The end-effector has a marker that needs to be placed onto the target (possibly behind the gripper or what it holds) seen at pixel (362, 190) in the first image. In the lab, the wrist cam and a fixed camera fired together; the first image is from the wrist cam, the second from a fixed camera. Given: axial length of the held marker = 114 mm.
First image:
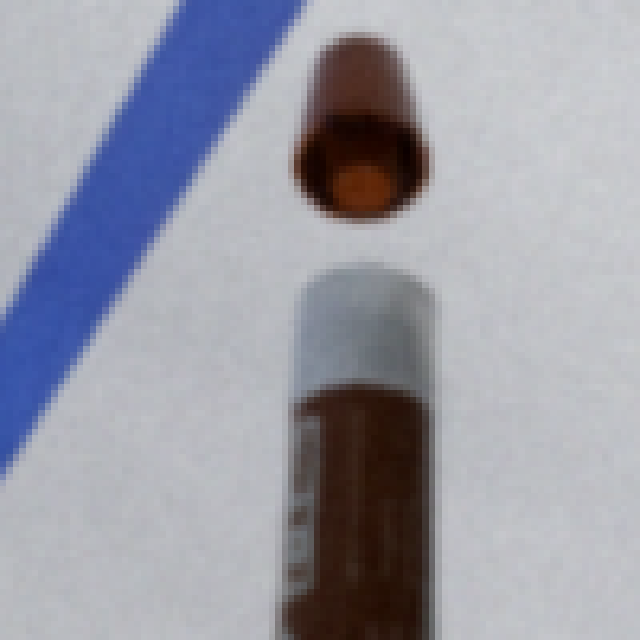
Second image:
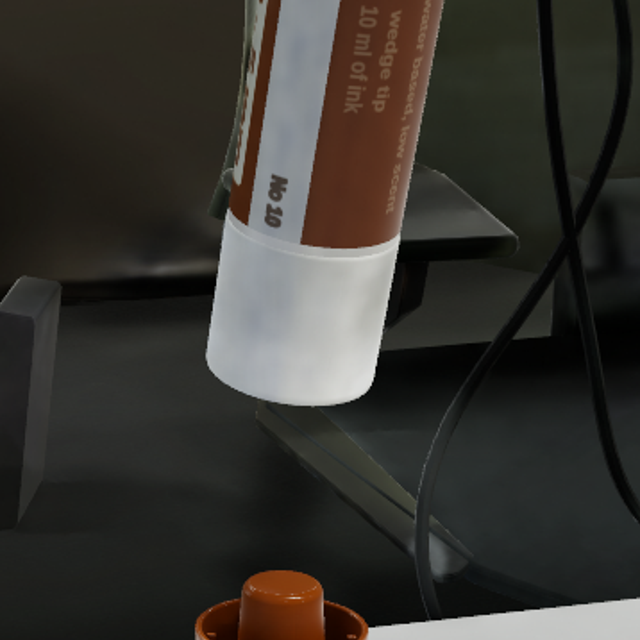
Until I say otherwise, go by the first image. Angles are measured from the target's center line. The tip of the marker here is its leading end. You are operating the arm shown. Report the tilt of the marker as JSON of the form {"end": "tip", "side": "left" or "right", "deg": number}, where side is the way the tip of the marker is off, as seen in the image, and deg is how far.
{"end": "tip", "side": "right", "deg": 3}
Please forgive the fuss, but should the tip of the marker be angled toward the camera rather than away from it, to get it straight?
No
